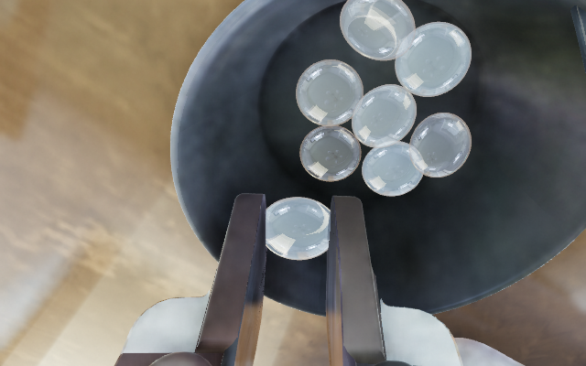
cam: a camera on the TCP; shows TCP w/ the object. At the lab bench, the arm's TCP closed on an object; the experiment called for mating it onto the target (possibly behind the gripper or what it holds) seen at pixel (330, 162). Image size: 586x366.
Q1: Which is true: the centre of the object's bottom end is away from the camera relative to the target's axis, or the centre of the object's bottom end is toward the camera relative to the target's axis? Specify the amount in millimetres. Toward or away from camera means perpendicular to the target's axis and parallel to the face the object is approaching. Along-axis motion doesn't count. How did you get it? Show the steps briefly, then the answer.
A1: Leading end at [298, 218], target at [330, 162]
Gap along the axis ≈ 24.1 mm
Pushed straight on, it lands at [305, 170]
Its miss has a component of 9.1 px away from the camera
Scale that way ≈ 2.84 px/mm
Offset = 9.1 / 2.84 = 3.2 mm
=> Away, 3.2 mm
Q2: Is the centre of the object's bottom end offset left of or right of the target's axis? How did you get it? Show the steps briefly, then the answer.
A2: Leading end at [298, 218], target at [330, 162]
Gap along the axis ≈ 24.1 mm
Pushed straight on, it lands at [305, 170]
Its miss has a component of 24.2 px left
Scale that way ≈ 3.29 px/mm
Offset = 24.2 / 3.29 = 7.4 mm
=> Left
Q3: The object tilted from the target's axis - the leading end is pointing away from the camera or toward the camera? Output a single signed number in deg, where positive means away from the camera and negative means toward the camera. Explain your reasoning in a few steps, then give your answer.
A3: If it were straight, the object would be seen about 39° from end-on
It's seen about 47° from end-on
Its back end leans 47 - 39 = 8° away from the camera, so its leading end points toward the camera
=> -8
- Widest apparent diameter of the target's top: 38 px
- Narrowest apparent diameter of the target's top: 33 px
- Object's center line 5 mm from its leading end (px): [297, 234]
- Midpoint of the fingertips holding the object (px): [298, 224]
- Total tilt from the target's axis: 9°
